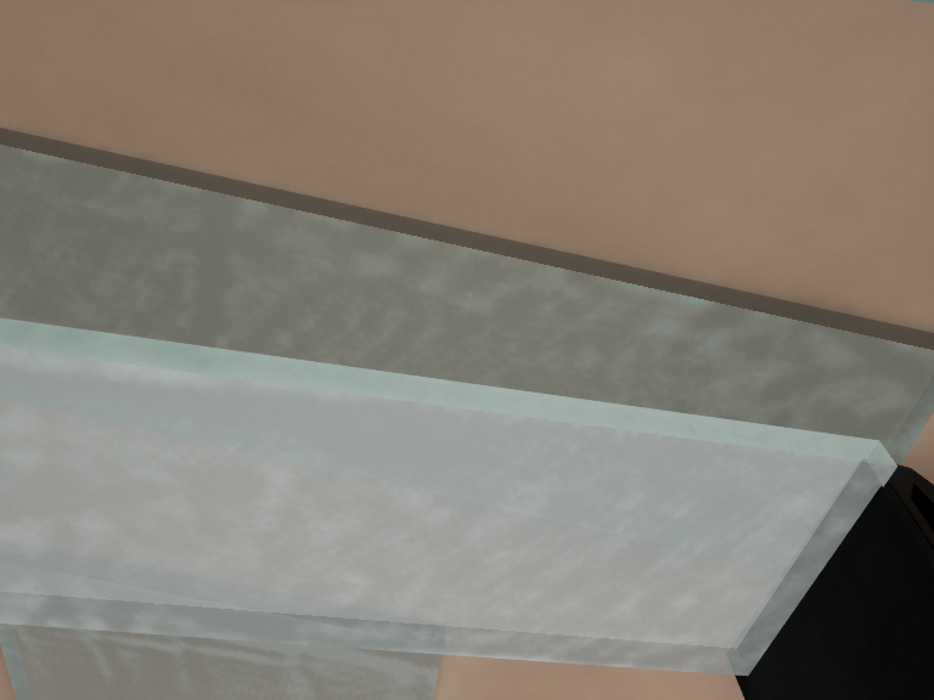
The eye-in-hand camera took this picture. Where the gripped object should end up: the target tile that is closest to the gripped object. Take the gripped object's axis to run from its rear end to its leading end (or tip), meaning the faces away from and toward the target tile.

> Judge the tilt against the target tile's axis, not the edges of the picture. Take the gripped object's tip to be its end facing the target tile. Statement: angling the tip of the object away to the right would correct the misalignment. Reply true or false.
true

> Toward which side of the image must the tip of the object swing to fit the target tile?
Right

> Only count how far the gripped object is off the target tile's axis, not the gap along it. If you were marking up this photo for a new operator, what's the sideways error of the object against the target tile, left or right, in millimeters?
Left, 0.8 mm

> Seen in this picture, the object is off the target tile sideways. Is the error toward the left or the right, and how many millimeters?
Toward the left, 0.8 mm

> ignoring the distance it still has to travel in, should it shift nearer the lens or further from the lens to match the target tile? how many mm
nearer the lens, 4.3 mm

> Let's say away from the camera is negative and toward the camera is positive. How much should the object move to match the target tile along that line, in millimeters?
+4.3 mm

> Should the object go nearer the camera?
Yes

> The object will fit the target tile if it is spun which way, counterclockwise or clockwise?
counterclockwise

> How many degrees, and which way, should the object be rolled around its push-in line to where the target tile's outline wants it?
4° counterclockwise.
